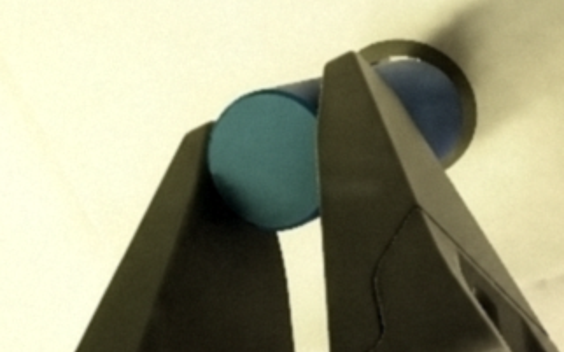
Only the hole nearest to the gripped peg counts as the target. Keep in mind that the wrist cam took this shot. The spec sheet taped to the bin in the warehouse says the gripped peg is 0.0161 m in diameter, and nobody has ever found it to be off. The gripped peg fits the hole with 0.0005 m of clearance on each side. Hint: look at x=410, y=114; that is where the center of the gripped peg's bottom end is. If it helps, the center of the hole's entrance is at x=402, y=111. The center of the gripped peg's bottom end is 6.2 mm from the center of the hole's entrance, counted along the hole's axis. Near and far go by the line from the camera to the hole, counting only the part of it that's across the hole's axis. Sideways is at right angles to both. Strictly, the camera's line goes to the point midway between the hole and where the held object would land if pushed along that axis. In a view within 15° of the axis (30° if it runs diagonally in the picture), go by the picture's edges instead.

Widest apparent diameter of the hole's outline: 116 px
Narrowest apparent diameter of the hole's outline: 107 px
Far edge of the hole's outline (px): x=378, y=159
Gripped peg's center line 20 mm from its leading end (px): x=361, y=130
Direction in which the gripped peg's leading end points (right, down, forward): [0.38, -0.10, 0.92]
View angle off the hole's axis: 21°
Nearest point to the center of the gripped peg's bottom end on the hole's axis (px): x=395, y=125
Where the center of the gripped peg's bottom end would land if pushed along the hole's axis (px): x=416, y=101
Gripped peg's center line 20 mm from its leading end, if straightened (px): x=386, y=165

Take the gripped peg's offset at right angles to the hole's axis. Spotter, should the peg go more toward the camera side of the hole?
No

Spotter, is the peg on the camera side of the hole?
Yes

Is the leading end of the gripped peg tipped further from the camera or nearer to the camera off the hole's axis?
Further

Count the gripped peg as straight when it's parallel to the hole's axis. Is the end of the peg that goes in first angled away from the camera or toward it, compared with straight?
away
